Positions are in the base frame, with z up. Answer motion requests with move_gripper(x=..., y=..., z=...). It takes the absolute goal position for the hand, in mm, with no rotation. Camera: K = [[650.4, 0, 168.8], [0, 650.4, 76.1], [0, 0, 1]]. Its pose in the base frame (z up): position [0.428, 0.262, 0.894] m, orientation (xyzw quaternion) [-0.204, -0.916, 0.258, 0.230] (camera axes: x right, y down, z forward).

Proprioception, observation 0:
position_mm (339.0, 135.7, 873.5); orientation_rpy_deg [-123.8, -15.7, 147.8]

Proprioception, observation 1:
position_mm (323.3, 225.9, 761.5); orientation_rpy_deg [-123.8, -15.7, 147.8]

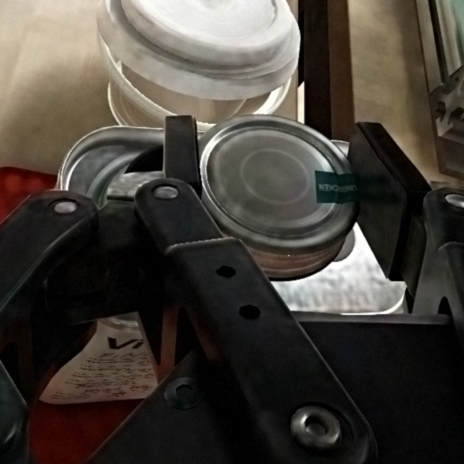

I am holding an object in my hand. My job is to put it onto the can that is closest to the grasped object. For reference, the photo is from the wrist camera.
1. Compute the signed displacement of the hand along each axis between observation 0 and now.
(-15.7, 90.2, -112.0)
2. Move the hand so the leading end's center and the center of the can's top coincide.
move_gripper(x=334.9, y=213.4, z=746.6)
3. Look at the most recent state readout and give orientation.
[-123.8, -15.7, 147.8]
